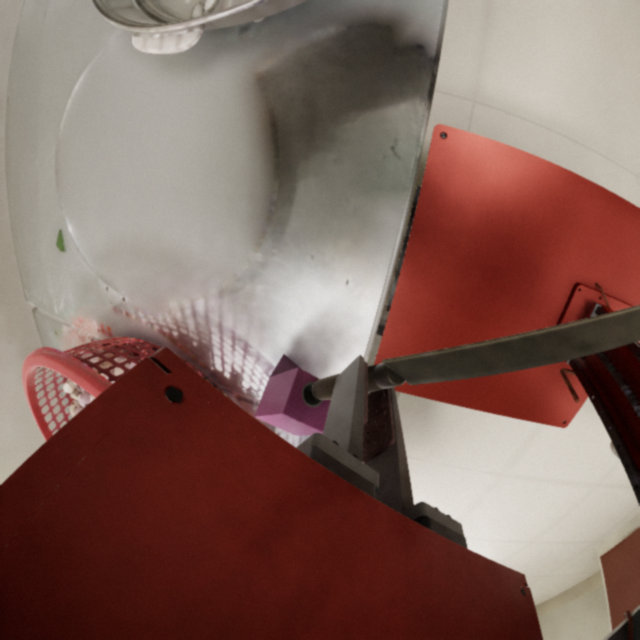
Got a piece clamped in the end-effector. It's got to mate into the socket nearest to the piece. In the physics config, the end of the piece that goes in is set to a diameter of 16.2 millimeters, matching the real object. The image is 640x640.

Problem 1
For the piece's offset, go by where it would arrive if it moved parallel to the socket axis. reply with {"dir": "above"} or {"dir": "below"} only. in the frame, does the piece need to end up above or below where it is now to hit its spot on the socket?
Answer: {"dir": "below"}
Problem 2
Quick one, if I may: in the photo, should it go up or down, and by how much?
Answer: Down, 2.2 mm
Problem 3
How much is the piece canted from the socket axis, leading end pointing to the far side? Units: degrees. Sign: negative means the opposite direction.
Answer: +11
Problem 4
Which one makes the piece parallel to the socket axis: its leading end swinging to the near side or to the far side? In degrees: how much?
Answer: 11° to the near side
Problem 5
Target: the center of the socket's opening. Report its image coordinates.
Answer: (312, 394)
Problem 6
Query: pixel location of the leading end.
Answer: (320, 390)
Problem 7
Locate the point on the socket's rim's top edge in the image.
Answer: (310, 383)
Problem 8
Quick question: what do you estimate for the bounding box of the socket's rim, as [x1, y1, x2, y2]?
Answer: [303, 383, 321, 405]
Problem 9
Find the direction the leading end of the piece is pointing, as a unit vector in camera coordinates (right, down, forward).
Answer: [-0.40, 0.28, 0.87]
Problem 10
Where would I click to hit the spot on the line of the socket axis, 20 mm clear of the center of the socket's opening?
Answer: (327, 391)
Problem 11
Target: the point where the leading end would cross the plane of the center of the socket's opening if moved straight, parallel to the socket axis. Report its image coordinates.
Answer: (313, 391)
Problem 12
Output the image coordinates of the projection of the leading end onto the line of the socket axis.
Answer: (319, 393)
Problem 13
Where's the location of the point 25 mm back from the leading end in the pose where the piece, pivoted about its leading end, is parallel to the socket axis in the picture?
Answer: (340, 385)
